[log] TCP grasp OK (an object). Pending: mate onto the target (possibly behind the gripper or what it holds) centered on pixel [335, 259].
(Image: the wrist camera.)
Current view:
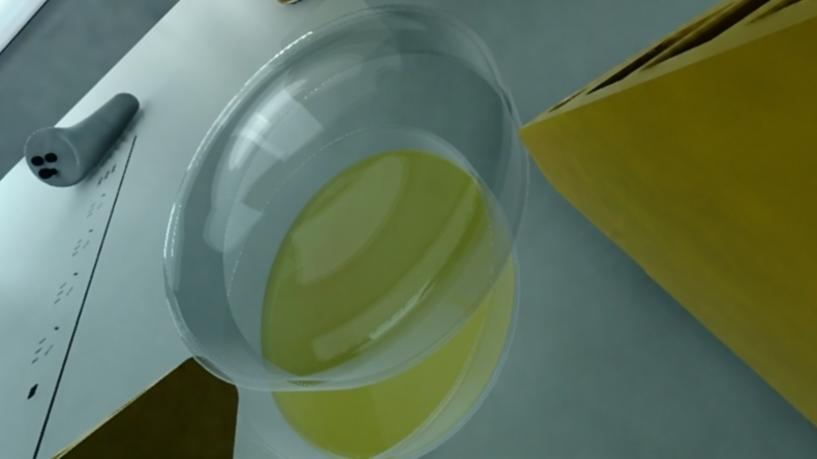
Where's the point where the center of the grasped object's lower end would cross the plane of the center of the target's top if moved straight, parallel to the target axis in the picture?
[365, 198]
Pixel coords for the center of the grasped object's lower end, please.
[347, 185]
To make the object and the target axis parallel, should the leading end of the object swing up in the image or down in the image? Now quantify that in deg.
1° down
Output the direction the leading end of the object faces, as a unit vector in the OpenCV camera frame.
[0.48, 0.46, 0.74]
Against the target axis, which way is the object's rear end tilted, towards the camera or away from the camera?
towards
